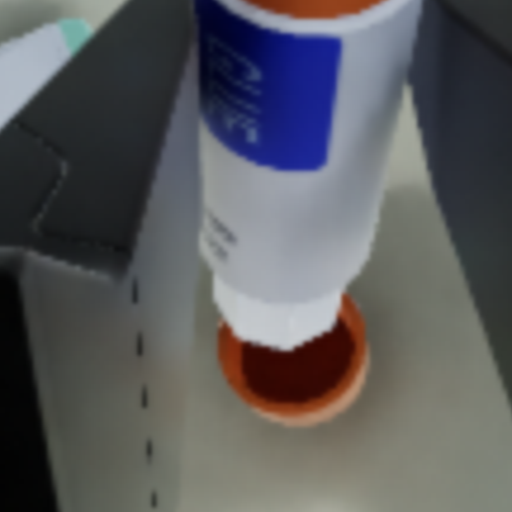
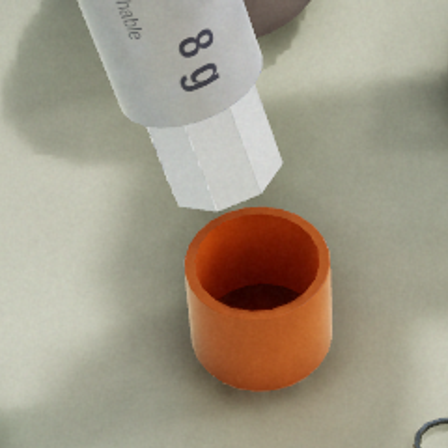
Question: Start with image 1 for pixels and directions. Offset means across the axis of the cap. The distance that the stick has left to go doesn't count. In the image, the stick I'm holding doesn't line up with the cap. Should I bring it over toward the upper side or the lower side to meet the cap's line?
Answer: lower
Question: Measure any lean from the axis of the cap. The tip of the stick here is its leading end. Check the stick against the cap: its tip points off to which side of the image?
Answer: Left
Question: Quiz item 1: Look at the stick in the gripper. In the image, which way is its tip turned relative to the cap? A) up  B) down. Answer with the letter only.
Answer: B
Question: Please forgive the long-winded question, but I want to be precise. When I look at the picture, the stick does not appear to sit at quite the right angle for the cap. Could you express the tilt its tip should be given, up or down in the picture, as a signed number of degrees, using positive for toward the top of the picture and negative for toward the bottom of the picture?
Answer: +15°
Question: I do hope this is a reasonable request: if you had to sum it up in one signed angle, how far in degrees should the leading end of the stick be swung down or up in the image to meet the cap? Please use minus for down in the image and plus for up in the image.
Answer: +15°
